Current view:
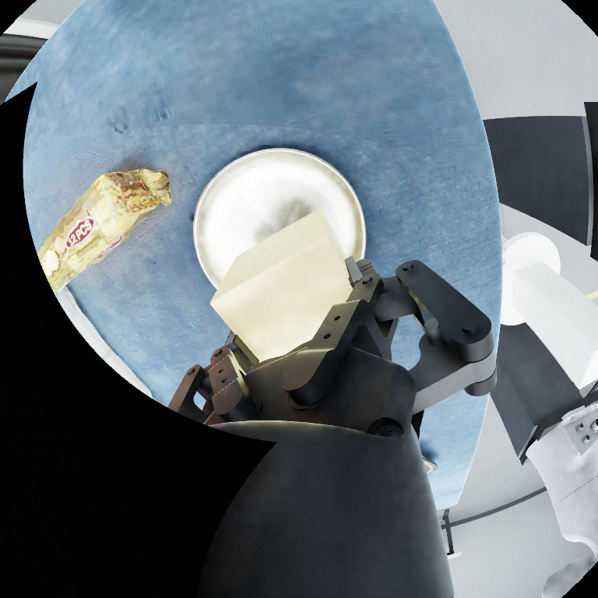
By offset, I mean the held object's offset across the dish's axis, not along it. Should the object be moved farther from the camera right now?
No

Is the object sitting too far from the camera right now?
Yes

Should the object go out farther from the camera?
No

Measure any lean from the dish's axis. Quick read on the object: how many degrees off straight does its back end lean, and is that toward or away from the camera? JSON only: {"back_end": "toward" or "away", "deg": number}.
{"back_end": "toward", "deg": 2}

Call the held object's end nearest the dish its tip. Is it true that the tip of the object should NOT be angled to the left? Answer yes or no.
yes

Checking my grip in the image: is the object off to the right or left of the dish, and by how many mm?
Right, 24.0 mm

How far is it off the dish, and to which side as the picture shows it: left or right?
24.0 mm to the right
